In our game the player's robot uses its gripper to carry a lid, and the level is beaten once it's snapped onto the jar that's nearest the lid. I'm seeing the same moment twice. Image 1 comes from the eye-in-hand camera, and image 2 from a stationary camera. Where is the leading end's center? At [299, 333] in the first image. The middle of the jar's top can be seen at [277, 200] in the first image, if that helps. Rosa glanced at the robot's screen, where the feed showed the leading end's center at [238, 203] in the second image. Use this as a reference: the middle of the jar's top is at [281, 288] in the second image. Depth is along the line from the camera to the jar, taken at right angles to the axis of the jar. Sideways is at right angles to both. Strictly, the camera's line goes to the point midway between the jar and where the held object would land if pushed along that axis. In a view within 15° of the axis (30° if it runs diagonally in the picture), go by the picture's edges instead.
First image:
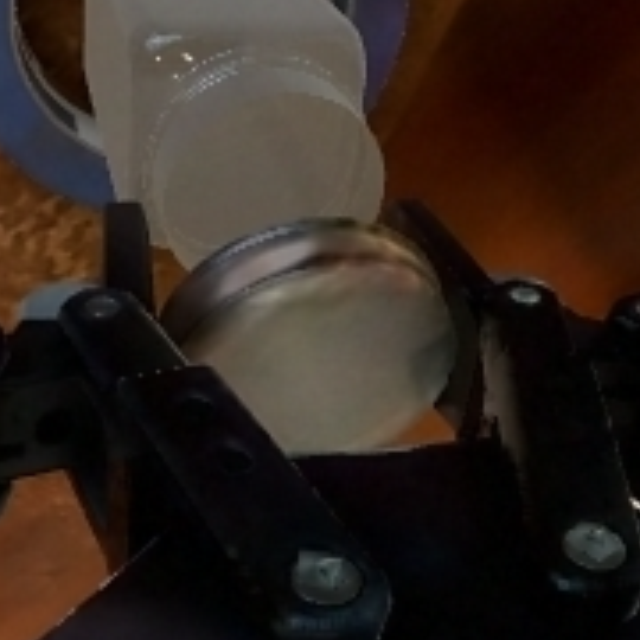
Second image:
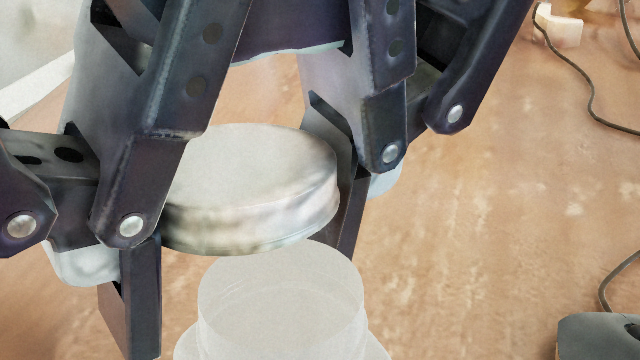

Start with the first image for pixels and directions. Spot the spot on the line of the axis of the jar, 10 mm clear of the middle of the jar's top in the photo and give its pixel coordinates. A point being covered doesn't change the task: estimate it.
[294, 233]
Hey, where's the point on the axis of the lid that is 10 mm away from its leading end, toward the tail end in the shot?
[313, 381]
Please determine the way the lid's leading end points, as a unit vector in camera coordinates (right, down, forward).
[-0.07, -0.56, 0.83]
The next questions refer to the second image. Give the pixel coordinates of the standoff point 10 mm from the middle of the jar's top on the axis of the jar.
[279, 252]
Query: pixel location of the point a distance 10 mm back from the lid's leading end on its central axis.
[234, 162]
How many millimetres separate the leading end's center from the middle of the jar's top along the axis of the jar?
14.4 mm
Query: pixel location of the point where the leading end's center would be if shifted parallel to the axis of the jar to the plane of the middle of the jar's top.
[242, 253]
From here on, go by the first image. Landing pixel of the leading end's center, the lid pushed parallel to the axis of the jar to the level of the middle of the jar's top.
[275, 281]
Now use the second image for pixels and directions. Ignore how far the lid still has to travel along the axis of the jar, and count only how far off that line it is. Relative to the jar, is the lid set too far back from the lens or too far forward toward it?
Too far back from the lens, 12.9 mm.
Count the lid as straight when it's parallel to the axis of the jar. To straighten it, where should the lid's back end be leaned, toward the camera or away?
It should be leaned toward the camera.
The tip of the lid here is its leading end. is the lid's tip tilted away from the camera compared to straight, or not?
no
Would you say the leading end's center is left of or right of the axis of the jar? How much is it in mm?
left, 8.3 mm
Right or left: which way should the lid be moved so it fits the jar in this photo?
right
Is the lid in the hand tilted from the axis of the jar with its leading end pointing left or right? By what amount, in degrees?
right, 0.4°
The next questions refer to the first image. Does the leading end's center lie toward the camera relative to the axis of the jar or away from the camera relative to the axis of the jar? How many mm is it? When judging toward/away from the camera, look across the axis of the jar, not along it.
away, 14.1 mm
